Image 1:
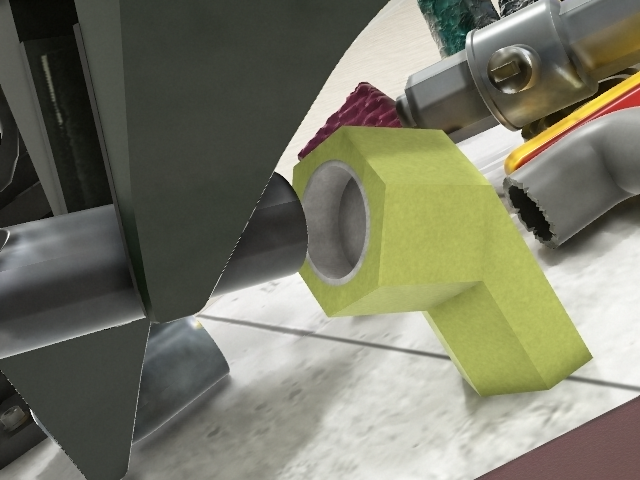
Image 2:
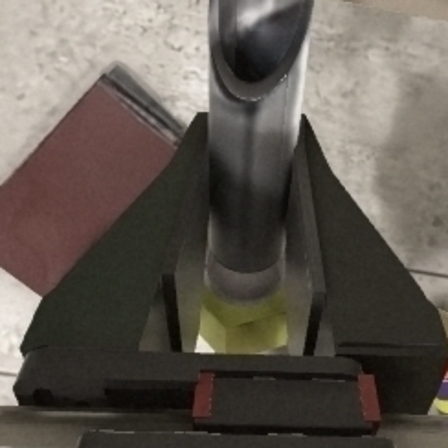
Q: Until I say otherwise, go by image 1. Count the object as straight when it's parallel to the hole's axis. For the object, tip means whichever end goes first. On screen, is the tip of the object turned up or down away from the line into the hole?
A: up
